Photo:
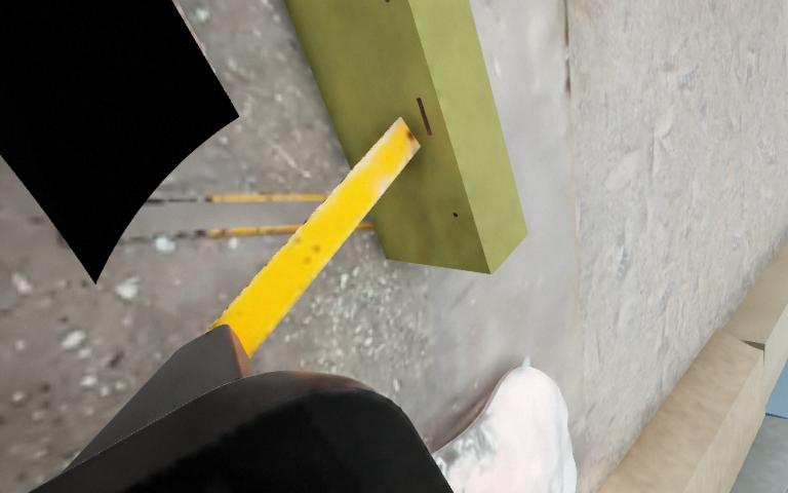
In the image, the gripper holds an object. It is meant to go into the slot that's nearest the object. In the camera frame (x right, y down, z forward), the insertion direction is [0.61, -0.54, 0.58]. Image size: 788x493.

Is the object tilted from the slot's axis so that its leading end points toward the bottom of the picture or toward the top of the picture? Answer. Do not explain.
up
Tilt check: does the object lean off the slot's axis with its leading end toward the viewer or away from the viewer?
away
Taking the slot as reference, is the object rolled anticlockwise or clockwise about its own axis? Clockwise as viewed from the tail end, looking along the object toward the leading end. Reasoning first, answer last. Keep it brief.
Across its leading end, its midline runs from [400, 116] to [419, 146]
Matched to the slot, that would run from [403, 115] to [416, 147]
So it's rolled about 14° anticlockwise
Final answer: anticlockwise
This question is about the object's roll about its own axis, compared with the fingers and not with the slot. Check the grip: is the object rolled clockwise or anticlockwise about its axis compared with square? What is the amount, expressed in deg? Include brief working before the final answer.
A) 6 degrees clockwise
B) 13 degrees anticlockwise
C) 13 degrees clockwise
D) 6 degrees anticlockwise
Across its leading end, its midline runs from [400, 116] to [419, 146]
Square in the fingers, that would run from [403, 115] to [416, 147]
So it's rolled about 13° anticlockwise
Final answer: B
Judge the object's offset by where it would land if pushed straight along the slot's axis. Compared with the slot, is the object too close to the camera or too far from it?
Too far
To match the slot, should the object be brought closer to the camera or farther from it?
Closer
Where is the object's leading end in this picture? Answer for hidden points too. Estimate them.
[410, 132]
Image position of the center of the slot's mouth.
[424, 116]
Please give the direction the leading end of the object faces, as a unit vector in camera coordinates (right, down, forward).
[0.43, -0.63, 0.64]
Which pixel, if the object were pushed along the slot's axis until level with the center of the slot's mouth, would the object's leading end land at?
[415, 128]
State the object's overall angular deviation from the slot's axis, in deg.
12 degrees
